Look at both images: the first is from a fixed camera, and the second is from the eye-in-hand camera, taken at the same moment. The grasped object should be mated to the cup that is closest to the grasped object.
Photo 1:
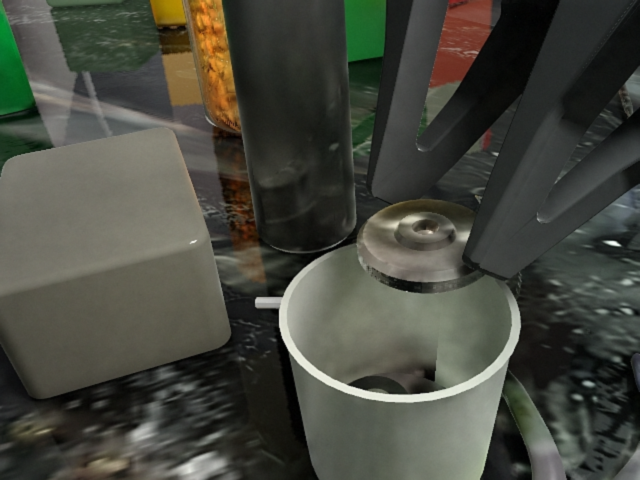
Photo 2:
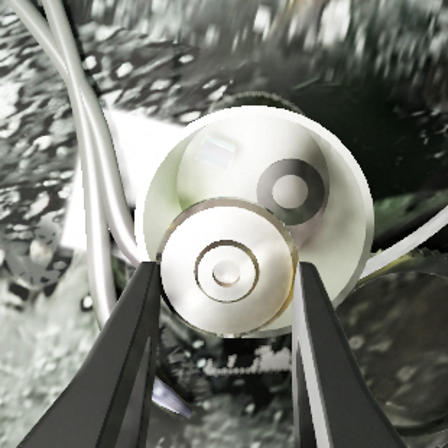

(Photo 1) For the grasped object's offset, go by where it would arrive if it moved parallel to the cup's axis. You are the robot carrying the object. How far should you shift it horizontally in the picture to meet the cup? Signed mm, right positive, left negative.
-7 mm
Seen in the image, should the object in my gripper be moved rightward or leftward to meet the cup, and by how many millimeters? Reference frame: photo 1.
Leftward, 7 mm
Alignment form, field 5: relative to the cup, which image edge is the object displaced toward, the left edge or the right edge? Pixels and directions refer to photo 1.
Right edge
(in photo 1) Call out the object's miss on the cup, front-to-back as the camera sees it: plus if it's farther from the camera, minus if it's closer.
-2 mm
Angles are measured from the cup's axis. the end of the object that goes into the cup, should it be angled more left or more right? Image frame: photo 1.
left
